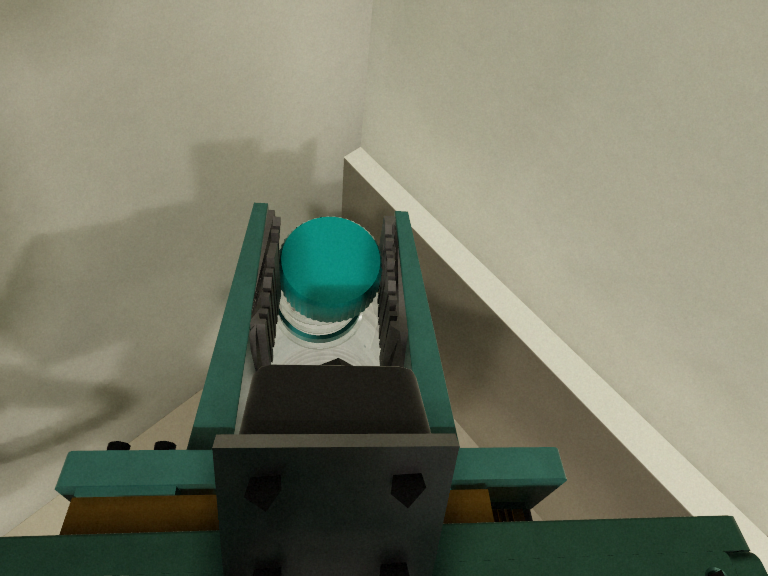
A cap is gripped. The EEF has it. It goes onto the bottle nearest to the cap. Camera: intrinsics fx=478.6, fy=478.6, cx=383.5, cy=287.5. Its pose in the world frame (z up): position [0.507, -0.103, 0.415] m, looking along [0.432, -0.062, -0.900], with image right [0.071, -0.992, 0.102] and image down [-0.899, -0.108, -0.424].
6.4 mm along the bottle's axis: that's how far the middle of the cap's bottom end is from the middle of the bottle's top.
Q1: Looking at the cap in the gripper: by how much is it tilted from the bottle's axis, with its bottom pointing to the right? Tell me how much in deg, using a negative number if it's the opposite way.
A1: -2

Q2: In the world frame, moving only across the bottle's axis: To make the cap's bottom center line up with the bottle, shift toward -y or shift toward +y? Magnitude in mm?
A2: +y, 3.6 mm

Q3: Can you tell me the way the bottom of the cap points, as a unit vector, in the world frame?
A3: [0.01, 0.03, -1.00]

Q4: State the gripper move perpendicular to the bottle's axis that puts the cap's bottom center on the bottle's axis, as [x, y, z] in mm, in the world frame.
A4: [-0.5, 3.6, 0.0]
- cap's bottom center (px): (330, 276)
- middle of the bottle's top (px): (319, 284)
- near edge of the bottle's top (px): (319, 324)
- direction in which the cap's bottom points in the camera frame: [-0.13, 0.41, 0.90]
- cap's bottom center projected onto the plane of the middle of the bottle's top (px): (330, 284)
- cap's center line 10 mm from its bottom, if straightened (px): (330, 261)
